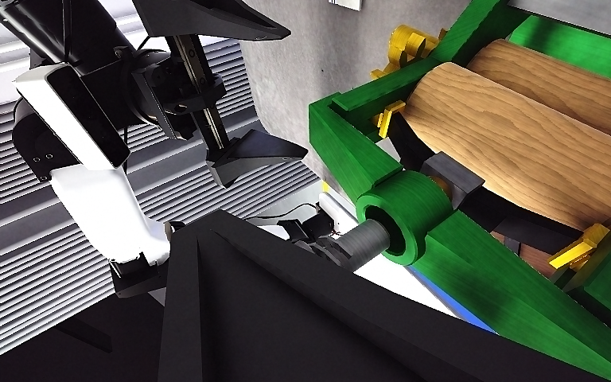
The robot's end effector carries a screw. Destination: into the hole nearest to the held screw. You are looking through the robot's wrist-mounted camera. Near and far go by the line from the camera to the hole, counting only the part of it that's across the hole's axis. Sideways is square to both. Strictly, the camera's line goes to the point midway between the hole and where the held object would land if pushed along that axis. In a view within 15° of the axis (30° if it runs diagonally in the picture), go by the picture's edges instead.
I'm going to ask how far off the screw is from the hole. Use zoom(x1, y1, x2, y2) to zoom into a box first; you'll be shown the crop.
zoom(270, 170, 420, 320)
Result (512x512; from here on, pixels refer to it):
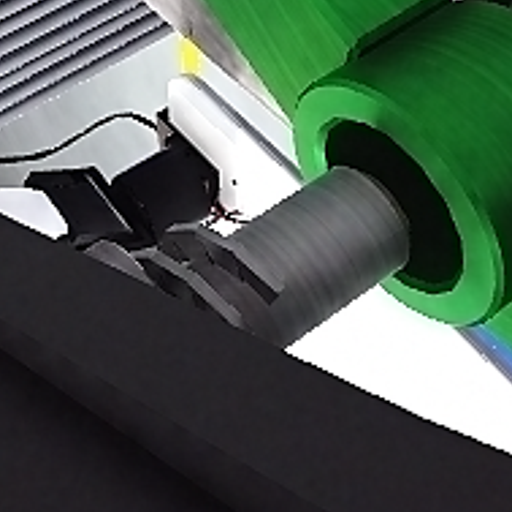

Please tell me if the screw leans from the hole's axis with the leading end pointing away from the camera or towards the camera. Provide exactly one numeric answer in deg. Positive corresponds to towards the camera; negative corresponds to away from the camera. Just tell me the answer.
+1

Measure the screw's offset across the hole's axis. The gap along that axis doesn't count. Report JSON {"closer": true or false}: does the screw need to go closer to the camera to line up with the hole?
{"closer": false}

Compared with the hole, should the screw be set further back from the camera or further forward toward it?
Further back
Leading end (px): (377, 209)
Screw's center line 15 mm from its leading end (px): (262, 286)
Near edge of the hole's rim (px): (425, 176)
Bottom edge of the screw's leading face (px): (413, 259)
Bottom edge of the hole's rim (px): (444, 287)
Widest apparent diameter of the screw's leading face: 121 px
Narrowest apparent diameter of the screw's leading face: 54 px
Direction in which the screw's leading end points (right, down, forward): [0.83, -0.45, 0.32]
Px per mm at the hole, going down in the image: 9.8
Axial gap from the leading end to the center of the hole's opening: 0.25 cm
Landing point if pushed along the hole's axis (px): (394, 197)
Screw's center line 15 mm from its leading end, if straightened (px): (264, 287)
